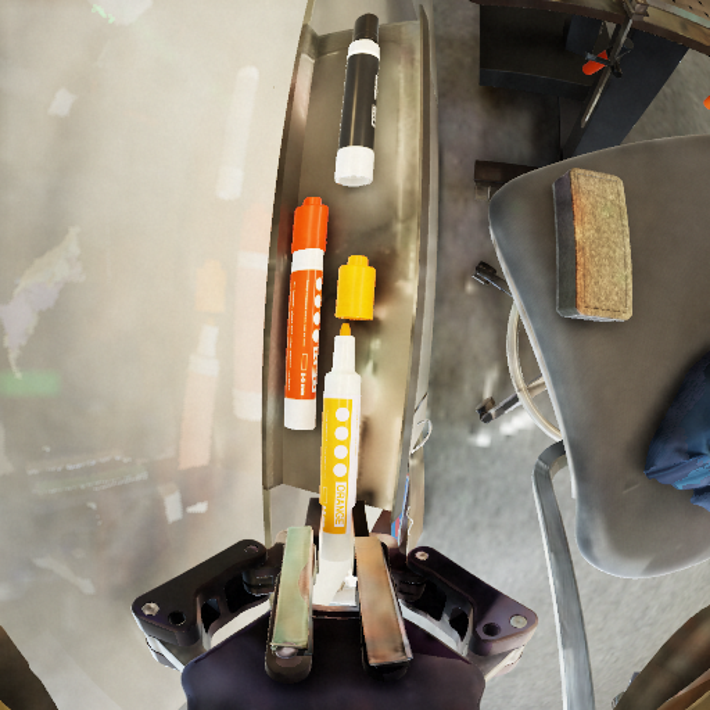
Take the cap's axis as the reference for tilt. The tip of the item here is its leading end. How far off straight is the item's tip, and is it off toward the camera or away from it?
9°, away from the camera
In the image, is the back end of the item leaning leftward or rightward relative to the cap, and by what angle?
Rightward, 2°
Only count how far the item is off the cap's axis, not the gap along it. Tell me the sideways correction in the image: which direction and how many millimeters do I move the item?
Right, 3.7 mm
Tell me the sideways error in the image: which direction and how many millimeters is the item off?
Left, 3.7 mm
